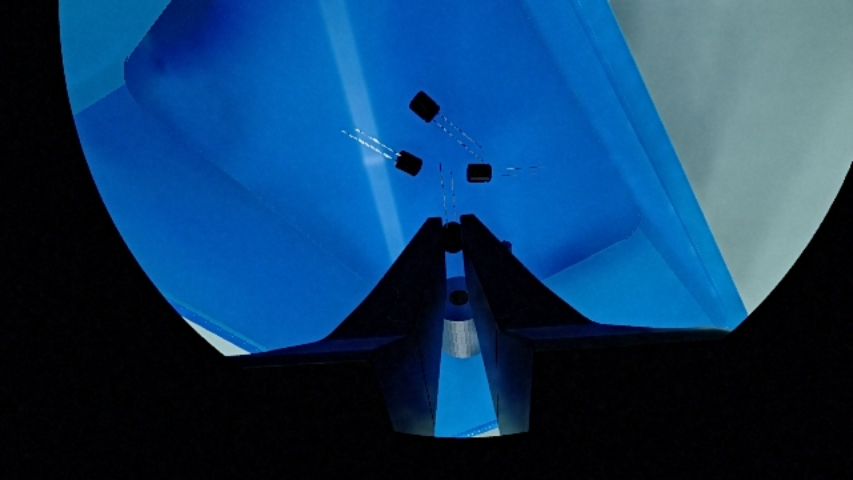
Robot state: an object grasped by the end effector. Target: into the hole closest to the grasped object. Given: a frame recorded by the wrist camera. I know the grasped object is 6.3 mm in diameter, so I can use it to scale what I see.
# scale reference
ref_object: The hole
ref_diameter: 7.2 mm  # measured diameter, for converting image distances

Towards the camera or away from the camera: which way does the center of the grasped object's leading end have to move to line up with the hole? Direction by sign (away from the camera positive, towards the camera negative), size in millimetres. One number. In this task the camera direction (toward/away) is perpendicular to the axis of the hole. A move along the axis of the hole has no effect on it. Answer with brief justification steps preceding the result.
Leading end at (453, 247), hole at (459, 297)
Gap along the axis ≈ 25.3 mm
Pushed straight in, it lands at (459, 302)
Its miss has a component of 4.7 px towards the camera
Scale that way ≈ 2.16 px/mm
Offset = 4.7 / 2.16 = 2.2 mm
Answer: +2.2
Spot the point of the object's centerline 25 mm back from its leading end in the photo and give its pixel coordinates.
(446, 175)
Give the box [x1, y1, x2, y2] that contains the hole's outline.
[448, 290, 469, 305]
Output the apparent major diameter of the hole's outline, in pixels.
21 px
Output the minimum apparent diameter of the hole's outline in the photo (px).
15 px
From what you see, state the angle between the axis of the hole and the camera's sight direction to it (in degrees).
42°
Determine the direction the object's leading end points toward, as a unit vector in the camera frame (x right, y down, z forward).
[0.12, 0.79, 0.60]
